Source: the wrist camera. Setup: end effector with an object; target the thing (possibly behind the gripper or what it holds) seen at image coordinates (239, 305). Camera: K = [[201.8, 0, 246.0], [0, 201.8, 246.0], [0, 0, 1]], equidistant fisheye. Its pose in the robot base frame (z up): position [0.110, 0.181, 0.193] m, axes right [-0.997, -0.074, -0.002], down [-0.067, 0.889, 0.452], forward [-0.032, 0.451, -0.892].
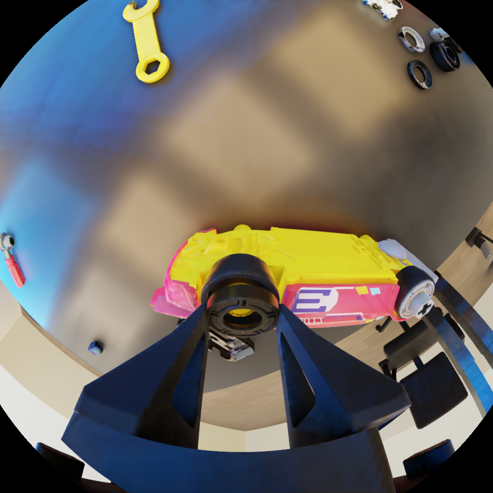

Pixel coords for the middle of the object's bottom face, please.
(242, 307)
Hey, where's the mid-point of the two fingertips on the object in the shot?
(242, 313)
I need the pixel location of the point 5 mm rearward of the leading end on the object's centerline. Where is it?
(242, 315)
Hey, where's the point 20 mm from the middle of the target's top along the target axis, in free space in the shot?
(238, 332)
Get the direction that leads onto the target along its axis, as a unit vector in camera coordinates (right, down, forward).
[0.00, -0.45, 0.89]
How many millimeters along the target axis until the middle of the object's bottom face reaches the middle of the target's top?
6.8 mm
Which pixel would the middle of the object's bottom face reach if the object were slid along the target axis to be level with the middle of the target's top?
(242, 299)
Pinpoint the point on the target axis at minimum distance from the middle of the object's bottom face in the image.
(238, 313)
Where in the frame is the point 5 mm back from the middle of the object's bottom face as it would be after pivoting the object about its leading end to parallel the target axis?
(242, 314)
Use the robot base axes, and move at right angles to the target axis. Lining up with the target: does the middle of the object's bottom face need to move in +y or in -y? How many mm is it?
+y, 5.0 mm
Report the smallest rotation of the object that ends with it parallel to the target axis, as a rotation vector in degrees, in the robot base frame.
[10, 2, 0]
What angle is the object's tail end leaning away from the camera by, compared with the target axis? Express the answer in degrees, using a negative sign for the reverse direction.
10
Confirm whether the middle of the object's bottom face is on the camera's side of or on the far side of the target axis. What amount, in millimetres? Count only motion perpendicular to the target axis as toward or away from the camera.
Camera's side, 4.9 mm
